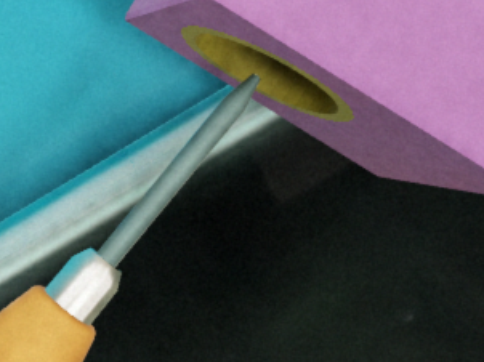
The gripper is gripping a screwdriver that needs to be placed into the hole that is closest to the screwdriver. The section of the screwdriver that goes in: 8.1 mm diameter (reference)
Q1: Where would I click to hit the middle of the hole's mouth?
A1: (264,74)
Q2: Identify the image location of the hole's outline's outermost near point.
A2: (274,58)
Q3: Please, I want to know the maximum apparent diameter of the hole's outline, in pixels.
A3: 161 px
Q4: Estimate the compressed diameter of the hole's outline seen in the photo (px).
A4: 34 px
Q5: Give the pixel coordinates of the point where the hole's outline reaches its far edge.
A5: (255,87)
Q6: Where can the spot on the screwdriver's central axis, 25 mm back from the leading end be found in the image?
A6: (68,306)
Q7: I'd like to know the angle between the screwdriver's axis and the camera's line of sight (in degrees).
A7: 80 deg
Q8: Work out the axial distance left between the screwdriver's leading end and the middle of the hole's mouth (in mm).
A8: 0 mm
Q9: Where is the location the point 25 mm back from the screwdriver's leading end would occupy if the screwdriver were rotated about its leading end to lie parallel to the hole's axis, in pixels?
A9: (95,326)
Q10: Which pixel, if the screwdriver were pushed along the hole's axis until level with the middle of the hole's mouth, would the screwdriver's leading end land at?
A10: (259,71)
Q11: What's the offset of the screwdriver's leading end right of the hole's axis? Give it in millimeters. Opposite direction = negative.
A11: 0
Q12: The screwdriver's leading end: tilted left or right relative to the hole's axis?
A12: Right
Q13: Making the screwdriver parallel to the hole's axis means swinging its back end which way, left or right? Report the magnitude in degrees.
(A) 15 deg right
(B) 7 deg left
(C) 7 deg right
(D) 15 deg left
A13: C
